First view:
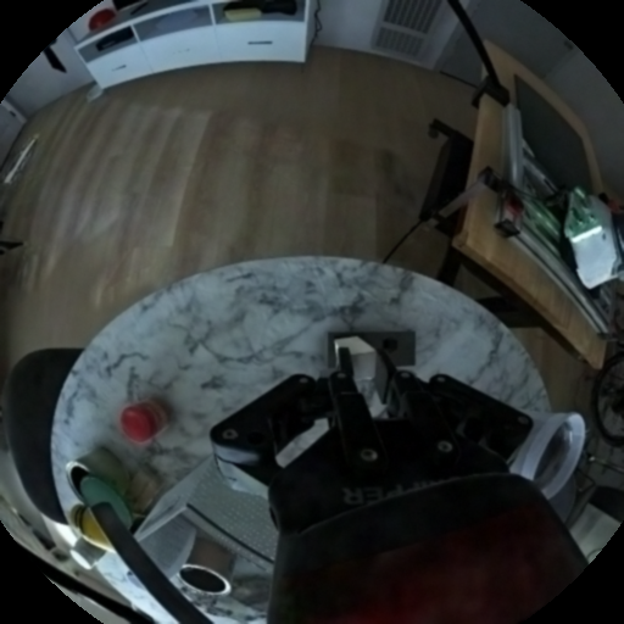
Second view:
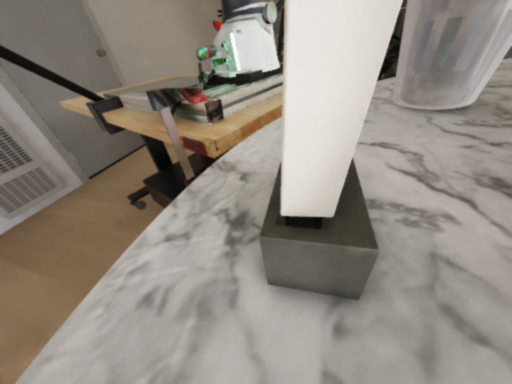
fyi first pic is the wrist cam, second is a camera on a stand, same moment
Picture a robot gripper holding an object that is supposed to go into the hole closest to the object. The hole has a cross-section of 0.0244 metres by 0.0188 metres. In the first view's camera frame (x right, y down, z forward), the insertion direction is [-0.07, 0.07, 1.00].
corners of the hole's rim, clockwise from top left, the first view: [334, 336], [357, 336], [357, 354], [334, 355]
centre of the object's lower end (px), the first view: [347, 346]
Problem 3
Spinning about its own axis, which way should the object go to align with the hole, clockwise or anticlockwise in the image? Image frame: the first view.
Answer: It should go clockwise.
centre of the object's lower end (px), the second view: [304, 193]
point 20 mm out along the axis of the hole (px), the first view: [350, 347]
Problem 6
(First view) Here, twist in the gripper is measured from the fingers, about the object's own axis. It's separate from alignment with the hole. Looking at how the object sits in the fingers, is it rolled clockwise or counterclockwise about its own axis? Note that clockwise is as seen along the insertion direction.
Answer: counterclockwise
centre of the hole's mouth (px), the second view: [302, 204]
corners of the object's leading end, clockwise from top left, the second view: [281, 174], [323, 174], [333, 218], [280, 216]
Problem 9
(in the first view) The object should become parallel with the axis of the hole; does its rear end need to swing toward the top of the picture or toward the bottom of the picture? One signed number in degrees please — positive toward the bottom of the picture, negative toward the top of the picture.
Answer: -5
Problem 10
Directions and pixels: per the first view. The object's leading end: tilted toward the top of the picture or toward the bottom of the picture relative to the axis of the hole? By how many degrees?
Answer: 5° up
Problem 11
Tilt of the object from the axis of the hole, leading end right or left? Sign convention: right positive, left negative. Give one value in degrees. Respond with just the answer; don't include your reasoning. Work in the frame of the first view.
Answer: +6
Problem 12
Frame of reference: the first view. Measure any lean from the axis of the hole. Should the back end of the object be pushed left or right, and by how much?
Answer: Right, 6°
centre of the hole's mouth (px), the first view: [346, 345]
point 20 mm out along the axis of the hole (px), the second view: [303, 161]
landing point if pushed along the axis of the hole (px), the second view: [303, 205]
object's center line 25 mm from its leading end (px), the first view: [349, 350]
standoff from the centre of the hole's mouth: 6.0 mm
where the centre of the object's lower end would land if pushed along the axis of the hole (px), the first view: [345, 346]
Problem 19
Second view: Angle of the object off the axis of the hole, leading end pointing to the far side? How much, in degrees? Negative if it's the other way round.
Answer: +6
